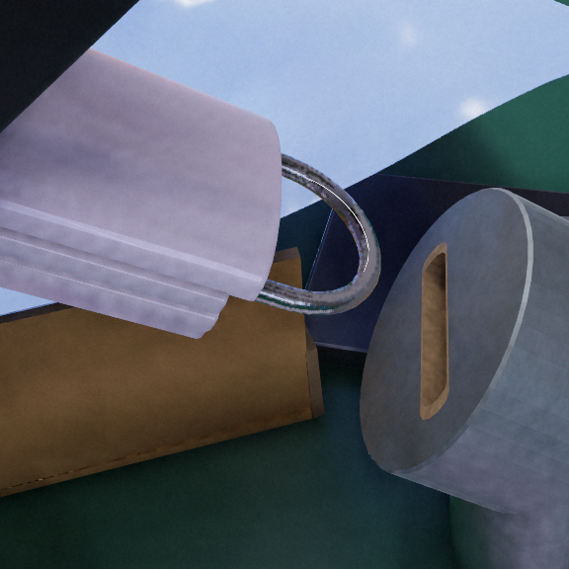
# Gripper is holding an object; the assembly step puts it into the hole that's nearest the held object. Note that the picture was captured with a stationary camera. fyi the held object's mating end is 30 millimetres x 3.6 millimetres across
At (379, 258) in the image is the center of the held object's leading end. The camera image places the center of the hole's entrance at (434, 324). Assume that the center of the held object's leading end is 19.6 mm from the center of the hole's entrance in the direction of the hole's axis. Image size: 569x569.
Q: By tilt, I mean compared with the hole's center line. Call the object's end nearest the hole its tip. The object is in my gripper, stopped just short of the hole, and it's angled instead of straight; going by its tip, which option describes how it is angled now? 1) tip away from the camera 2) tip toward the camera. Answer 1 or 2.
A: 1

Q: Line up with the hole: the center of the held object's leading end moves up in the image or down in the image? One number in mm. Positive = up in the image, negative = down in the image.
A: -6.7

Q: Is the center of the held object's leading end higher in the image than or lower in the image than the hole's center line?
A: Higher

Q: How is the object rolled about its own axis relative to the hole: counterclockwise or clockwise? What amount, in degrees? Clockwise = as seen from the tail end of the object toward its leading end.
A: 1 degree counterclockwise

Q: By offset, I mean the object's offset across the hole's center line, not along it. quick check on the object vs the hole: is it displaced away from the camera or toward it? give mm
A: toward the camera, 12.1 mm

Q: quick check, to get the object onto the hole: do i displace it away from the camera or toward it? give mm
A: away from the camera, 12.1 mm

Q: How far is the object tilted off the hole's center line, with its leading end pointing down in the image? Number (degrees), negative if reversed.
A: -5

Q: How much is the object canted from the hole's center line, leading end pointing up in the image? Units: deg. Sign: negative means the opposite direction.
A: 5

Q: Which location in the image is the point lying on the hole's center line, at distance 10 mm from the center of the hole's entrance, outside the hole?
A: (388, 304)

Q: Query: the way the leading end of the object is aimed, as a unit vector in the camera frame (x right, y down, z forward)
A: [0.86, 0.28, 0.42]

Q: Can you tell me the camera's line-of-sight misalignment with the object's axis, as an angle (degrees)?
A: 63

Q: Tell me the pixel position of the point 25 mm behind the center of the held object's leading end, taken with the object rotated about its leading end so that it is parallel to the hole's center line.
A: (240, 196)

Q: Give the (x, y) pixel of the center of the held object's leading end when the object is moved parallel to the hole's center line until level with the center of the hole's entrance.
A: (477, 302)

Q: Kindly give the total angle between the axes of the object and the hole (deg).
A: 9
